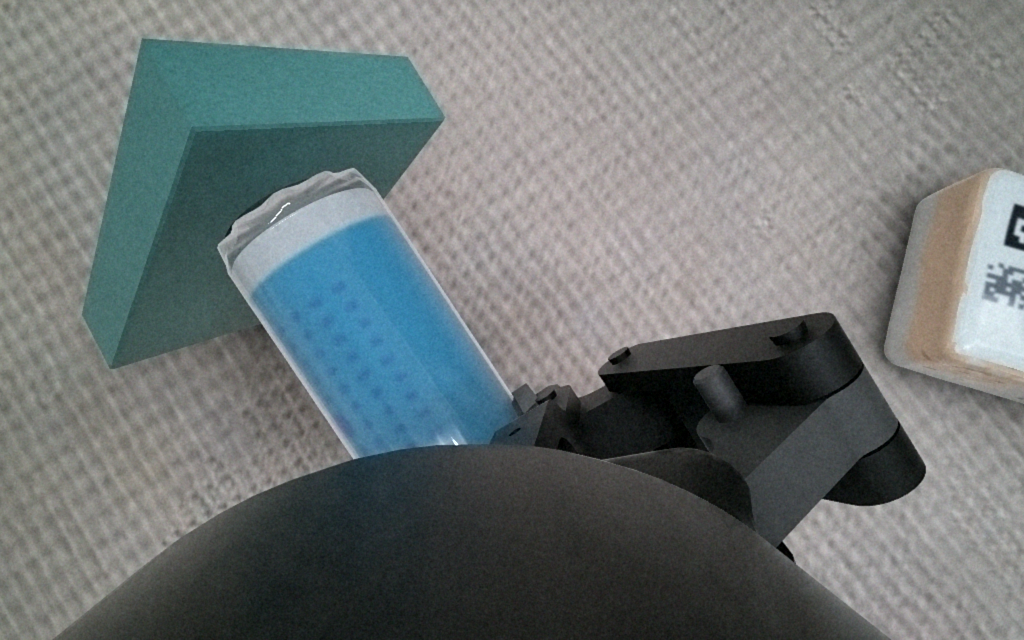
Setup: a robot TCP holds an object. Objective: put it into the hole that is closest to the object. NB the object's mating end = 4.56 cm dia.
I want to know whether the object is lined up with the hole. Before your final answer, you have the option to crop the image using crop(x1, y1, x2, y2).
crop(0, 0, 570, 570)
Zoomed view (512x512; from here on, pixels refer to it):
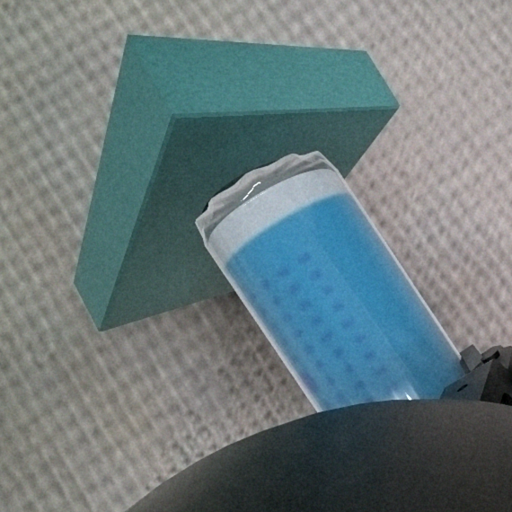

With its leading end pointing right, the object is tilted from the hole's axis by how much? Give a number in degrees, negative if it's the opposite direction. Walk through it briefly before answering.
Leading end at [262, 190]
50 mm back along its center line: [352, 326]
If it were straight, that would be at [342, 329]
The difference has a component of 10.8 px right
At about 3.37 px/mm, that's 10.8 / 3.37 = 3.2 mm
Its back end leans asin(3.2 / 50) = 4° that way, so its leading end points left
=> -4

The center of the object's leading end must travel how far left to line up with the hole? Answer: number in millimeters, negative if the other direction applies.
-0.4

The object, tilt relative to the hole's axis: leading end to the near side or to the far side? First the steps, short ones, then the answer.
If it were straight, the object would be seen about 65° from end-on
It's seen about 72° from end-on
Its back end leans 72 - 65 = 7° to the far side, so its leading end points to the near side
=> Near side

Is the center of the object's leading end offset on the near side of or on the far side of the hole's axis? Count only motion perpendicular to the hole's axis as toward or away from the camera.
Near side

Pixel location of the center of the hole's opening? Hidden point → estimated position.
[268, 197]

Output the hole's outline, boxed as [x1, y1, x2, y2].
[201, 156, 328, 234]

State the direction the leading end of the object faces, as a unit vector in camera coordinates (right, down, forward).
[-0.55, -0.84, -0.04]

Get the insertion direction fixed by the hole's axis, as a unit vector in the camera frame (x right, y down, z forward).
[-0.52, -0.85, 0.11]

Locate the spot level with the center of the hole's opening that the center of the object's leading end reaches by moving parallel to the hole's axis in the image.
[249, 167]

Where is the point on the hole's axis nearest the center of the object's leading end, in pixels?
[279, 217]
